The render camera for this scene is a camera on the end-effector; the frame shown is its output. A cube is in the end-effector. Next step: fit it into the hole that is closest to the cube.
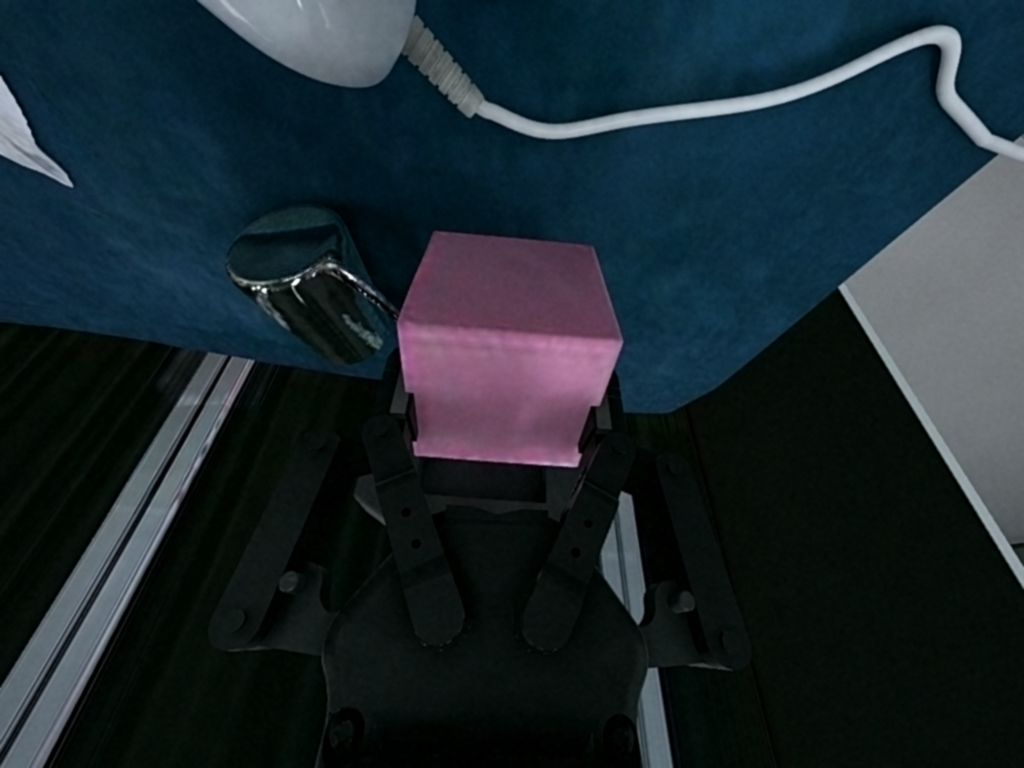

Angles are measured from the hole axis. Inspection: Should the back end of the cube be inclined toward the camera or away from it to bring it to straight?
The back end should be inclined 13° toward the camera.
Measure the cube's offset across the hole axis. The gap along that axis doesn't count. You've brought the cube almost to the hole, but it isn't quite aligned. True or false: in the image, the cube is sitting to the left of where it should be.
False
